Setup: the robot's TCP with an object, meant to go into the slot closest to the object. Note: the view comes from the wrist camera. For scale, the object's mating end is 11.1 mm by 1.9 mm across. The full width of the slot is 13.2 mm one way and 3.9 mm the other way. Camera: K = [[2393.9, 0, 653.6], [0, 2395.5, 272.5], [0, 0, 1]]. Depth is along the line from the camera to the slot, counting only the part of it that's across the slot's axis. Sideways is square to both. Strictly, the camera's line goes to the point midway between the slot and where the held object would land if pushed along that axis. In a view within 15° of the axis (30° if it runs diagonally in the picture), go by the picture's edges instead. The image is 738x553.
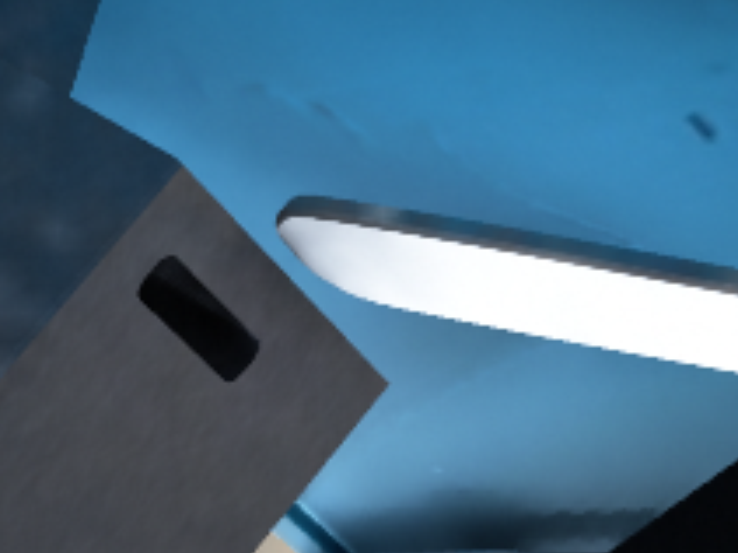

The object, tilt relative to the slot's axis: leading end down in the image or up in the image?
Down
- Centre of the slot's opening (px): (200, 320)
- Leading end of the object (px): (291, 239)
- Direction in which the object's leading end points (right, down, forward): [-0.79, -0.14, 0.59]
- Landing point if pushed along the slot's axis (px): (261, 222)
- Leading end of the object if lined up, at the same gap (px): (229, 338)
